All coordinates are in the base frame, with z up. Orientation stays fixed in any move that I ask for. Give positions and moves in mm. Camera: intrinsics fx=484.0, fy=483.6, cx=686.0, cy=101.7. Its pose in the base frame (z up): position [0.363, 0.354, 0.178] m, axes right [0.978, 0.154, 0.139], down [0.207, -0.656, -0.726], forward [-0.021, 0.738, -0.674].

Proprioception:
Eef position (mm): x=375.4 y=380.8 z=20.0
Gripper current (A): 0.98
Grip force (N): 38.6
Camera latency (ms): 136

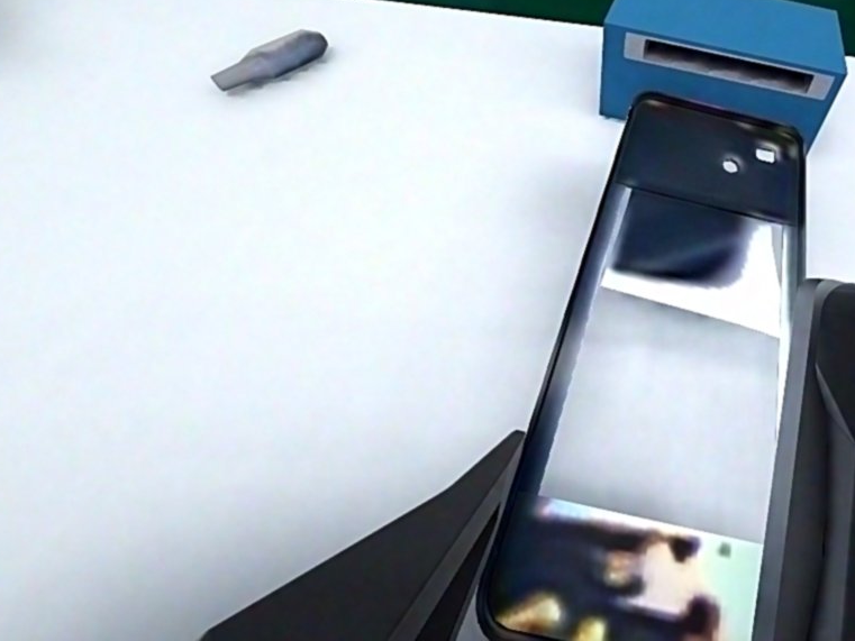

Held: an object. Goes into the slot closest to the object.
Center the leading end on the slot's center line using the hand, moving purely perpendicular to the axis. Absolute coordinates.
x=375.6 y=380.8 z=23.0
